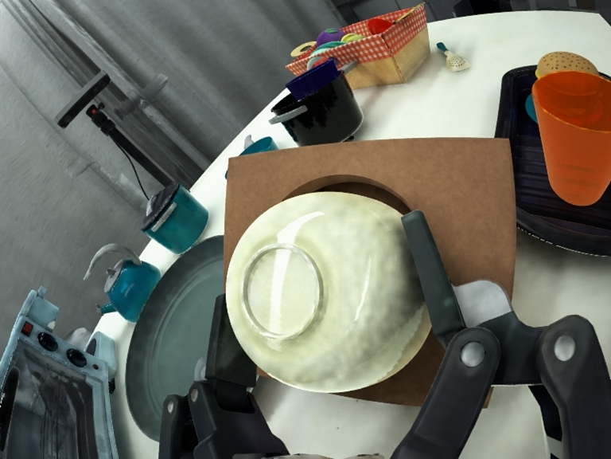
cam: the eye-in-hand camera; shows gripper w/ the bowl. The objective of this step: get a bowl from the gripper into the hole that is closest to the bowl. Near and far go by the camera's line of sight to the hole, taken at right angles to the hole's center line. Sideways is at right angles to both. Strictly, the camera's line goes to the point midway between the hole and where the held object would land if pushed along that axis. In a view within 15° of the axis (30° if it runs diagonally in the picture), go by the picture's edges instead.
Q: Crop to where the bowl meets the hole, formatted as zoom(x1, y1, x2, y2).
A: zoom(210, 90, 560, 440)
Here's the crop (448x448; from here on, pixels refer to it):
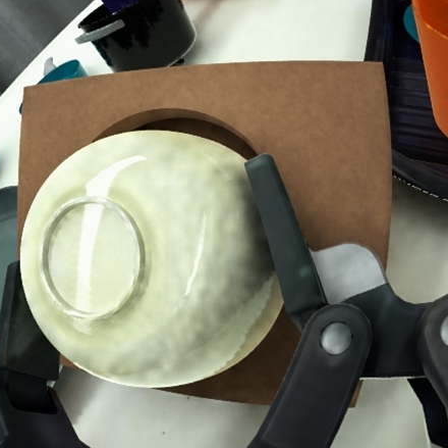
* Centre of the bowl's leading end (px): (158, 257)
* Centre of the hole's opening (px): (162, 222)
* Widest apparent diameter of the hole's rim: 224 px
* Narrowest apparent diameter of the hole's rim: 218 px
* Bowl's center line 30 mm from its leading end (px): (103, 258)
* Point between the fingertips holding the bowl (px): (131, 209)
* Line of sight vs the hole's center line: 17.7°
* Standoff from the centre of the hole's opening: 15.1 mm
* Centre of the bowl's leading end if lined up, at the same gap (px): (148, 226)
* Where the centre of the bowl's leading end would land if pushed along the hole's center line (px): (170, 250)
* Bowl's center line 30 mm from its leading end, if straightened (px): (118, 280)

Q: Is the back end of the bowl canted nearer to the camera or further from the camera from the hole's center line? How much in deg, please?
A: Further, 3.4°

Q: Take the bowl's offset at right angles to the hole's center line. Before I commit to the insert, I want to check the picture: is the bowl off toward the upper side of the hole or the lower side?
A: It's off toward the lower side in the picture.

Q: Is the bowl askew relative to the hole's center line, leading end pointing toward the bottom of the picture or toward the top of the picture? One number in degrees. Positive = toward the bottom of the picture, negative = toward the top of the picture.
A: 12.0

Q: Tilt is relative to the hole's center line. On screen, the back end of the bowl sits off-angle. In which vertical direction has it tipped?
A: Up
